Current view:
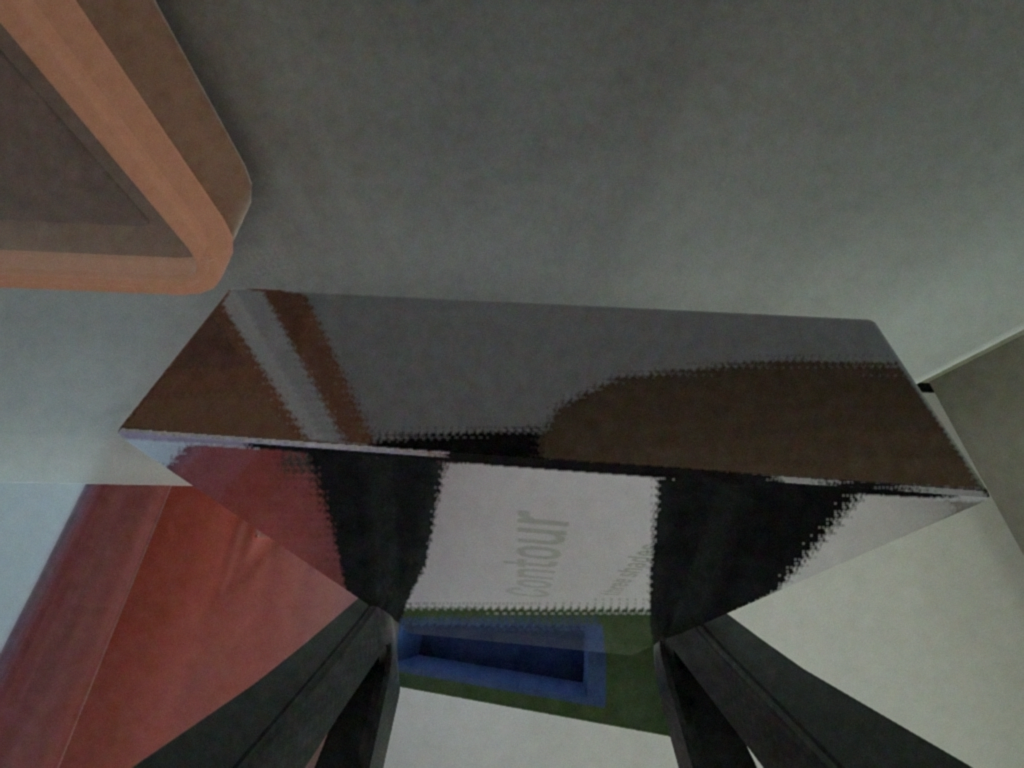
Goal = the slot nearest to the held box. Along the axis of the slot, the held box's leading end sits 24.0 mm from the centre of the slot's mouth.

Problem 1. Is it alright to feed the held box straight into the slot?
No. Swing the held box's back end 6° to the left and 10° toward the bottom of the picture, pivoting on its leading end. Turn it 3° clockwise, as seen from its back end. Move the held box 12.0 mm to the left and 10.0 mm toward the bottom of the picture. Then guide it straight in.
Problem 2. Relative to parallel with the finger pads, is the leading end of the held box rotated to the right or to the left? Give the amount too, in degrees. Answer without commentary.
1° left
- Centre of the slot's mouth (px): (490, 644)
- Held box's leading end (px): (521, 608)
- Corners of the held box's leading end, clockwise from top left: (422, 567), (626, 585), (632, 655), (408, 633)
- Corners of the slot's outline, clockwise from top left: (406, 597), (589, 624), (587, 698), (392, 663)
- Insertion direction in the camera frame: [0.11, 0.47, 0.87]
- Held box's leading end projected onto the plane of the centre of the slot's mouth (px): (527, 608)
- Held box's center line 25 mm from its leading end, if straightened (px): (510, 609)
